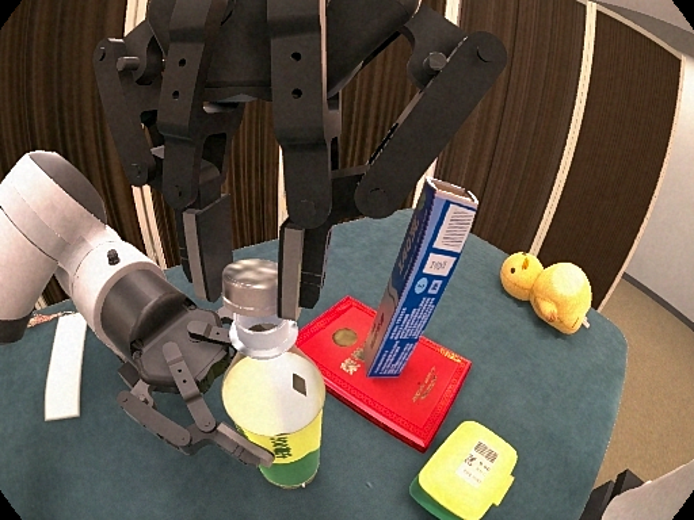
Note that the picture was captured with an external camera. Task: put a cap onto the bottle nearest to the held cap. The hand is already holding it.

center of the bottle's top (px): (260, 313)
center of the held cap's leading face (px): (255, 298)
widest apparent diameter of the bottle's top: 56 px
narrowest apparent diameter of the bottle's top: 39 px
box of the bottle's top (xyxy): [232, 294, 288, 334]
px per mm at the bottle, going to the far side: 1.6
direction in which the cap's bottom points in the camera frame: [-0.15, 0.93, 0.34]
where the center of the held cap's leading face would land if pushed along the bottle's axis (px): (258, 316)
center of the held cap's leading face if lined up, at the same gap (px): (258, 295)
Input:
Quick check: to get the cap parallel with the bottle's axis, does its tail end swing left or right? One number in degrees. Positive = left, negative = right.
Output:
+6
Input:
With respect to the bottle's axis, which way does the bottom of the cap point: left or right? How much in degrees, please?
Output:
left, 6°
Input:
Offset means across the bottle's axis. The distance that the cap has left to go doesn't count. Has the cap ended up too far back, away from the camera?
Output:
No
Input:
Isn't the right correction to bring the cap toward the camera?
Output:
No
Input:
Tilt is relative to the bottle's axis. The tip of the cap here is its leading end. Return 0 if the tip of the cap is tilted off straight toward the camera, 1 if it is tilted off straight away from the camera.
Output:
0
